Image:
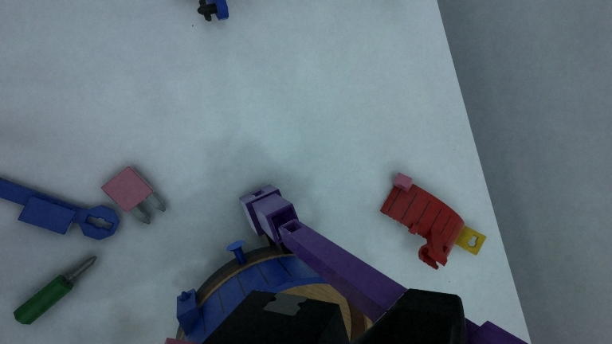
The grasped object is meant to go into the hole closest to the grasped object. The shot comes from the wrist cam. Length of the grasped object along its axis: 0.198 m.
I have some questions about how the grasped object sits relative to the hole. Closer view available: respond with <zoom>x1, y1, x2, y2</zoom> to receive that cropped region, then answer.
<zoom>220, 190, 320, 290</zoom>
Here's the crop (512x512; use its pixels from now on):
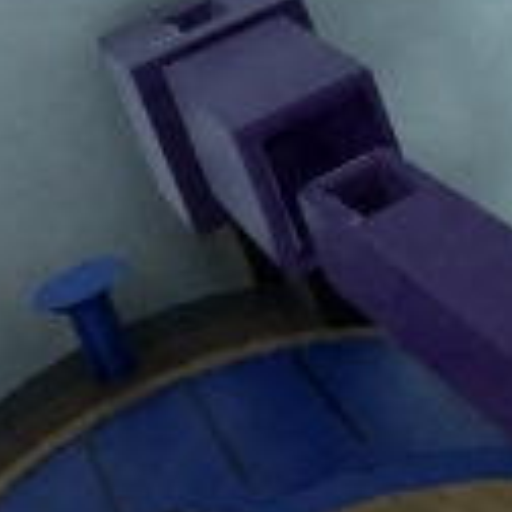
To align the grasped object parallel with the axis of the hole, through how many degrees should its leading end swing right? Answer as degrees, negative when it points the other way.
+5
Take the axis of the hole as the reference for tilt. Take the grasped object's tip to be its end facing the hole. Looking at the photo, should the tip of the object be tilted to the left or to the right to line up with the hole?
To the right.
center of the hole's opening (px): [330, 173]
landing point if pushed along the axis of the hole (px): [322, 185]
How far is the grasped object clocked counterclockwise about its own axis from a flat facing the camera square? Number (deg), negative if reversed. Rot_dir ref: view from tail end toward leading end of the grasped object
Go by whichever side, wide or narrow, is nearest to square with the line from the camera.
-30
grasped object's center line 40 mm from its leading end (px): [457, 288]
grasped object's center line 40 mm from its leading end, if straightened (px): [433, 281]
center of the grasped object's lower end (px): [342, 202]
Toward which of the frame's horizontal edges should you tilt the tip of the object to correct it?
Toward the bottom edge
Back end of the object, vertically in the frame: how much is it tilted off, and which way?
2°, down
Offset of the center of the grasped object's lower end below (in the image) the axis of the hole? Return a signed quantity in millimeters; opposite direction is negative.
+1.8
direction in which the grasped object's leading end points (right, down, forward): [-0.44, -0.13, 0.89]
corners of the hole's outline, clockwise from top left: [252, 138], [362, 87], [406, 206], [298, 259]
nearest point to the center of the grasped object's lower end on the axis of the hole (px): [351, 190]
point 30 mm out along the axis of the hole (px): [392, 223]
